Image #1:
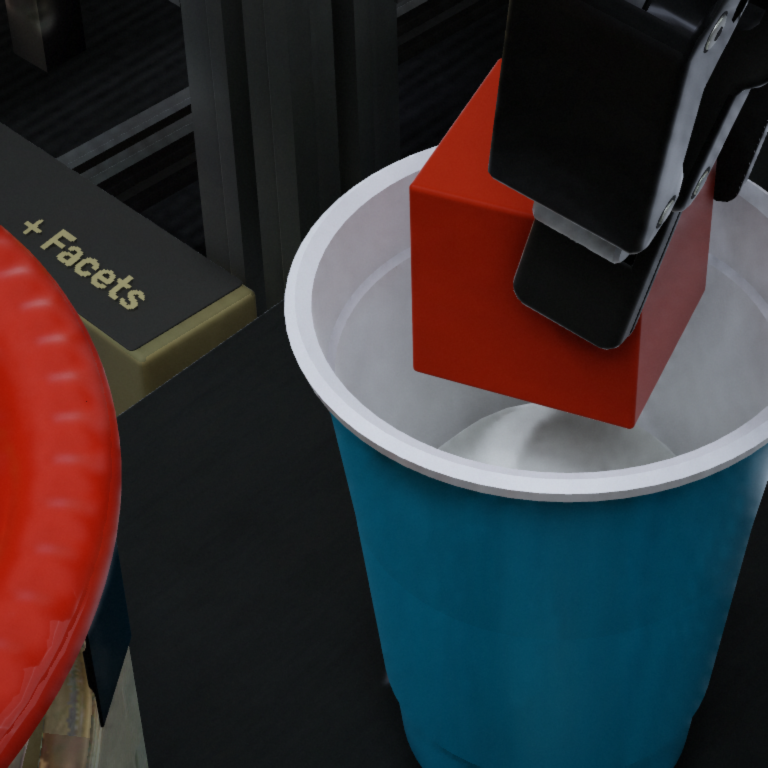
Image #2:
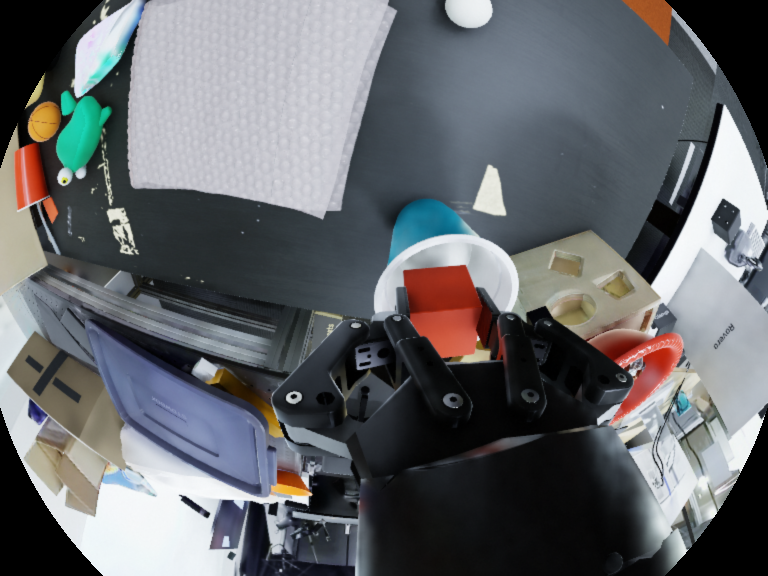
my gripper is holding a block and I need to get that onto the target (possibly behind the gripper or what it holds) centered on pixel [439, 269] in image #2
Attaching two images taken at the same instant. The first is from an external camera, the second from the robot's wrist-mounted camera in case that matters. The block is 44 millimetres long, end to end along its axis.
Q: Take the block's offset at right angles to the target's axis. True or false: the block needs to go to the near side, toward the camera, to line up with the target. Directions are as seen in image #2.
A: True

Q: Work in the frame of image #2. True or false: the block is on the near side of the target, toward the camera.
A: False

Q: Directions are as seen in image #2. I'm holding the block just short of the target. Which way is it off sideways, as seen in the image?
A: Left.

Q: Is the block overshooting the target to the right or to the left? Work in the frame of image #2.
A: left

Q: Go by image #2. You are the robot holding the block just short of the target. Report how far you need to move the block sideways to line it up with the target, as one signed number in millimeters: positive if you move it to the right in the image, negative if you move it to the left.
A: +8 mm
